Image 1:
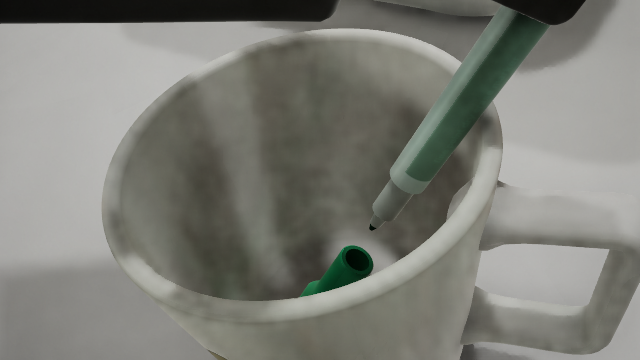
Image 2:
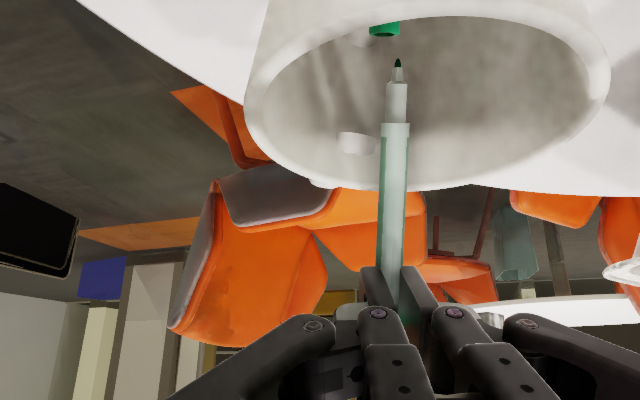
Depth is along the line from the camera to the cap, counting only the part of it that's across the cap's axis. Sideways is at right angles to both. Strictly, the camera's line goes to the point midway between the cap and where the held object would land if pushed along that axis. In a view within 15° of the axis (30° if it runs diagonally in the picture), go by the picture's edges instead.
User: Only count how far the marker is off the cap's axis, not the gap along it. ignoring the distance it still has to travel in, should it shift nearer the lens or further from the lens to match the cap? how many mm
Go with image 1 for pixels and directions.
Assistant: nearer the lens, 5.0 mm
